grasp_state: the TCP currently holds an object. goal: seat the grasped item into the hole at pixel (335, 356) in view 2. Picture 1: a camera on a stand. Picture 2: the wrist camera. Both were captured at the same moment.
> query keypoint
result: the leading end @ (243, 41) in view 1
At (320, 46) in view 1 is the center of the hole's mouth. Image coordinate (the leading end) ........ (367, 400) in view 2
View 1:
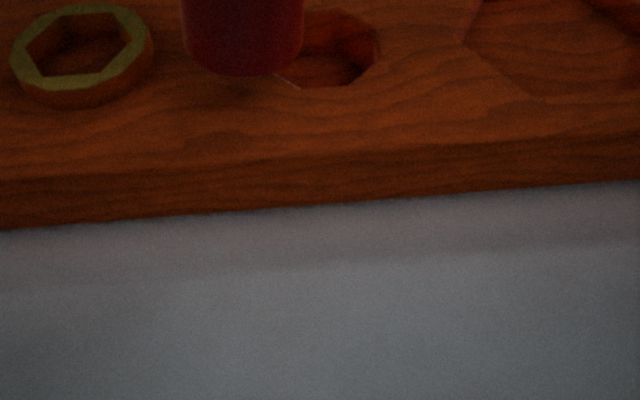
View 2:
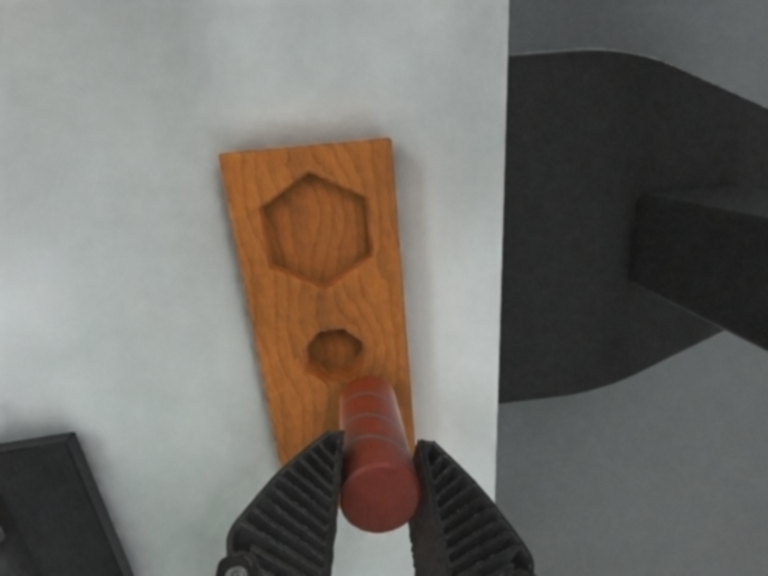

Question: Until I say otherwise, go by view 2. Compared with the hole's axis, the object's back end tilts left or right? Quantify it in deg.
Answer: 0.7° left
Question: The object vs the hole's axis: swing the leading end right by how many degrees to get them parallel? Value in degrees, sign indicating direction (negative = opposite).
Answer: -0.7
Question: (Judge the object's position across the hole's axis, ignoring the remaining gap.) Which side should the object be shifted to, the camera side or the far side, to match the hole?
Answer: The camera side, 15.8 mm.
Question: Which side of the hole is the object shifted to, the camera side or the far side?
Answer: The far side, 15.8 mm.
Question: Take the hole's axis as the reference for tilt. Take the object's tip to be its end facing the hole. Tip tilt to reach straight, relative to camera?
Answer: 6.2° toward the camera.
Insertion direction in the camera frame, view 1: [0.03, 0.60, 0.80]
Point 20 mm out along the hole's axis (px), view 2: (335, 379)
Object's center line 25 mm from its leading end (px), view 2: (371, 430)
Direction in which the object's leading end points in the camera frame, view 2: [-0.10, -0.21, 0.97]
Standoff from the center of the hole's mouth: 0.0126 m
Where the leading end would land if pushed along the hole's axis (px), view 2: (365, 385)
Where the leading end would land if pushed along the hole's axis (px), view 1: (251, 87)
